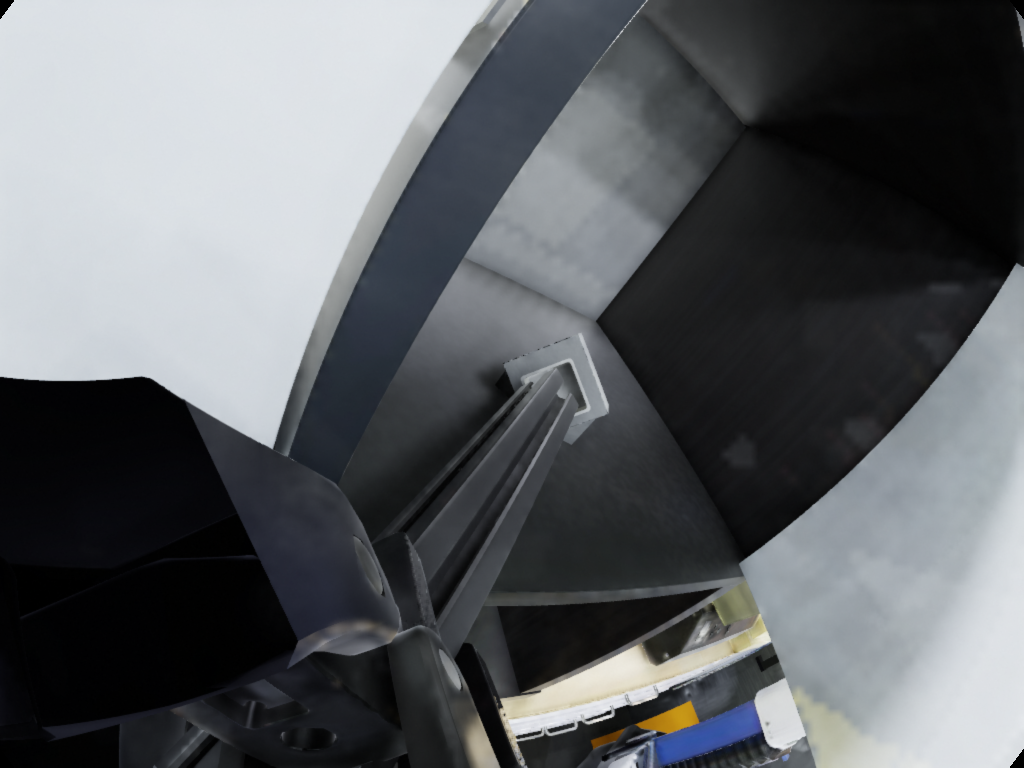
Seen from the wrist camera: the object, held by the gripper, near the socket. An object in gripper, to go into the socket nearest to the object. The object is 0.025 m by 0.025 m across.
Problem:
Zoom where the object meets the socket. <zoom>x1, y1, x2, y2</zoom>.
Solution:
<zoom>490, 330, 630, 470</zoom>
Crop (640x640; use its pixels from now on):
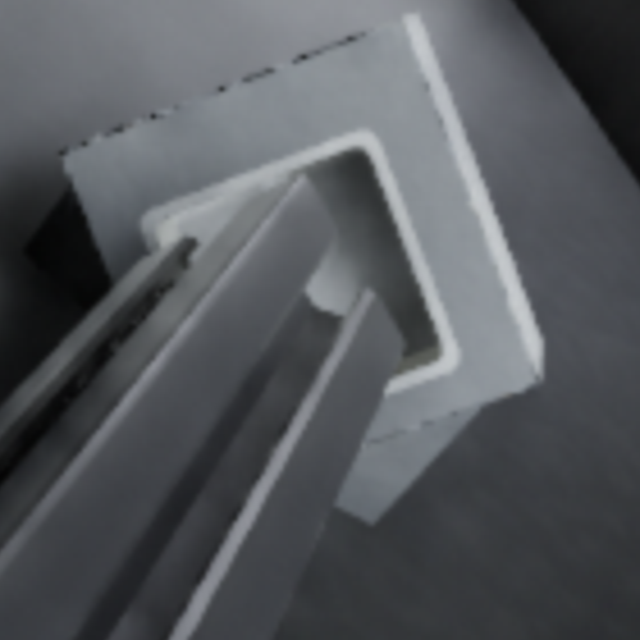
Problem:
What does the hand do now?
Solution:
Tilt the object's rear end 4.1° right and 8.4° up in the image, pivoting on its leading end. Turn it 8.7° clockwise, as seen from its rear end. Move the object 2 mm right. Then guide it straight in.
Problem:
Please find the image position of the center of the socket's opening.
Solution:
(299, 290)
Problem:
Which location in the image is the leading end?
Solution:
(269, 307)
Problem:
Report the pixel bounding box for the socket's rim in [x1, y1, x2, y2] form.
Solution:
[152, 142, 447, 433]
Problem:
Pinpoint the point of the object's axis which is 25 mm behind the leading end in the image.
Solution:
(220, 377)
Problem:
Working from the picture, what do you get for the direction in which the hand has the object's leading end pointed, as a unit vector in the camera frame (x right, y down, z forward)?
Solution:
[0.29, -0.28, 0.92]
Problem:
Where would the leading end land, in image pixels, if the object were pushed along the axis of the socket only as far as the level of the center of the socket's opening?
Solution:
(284, 288)
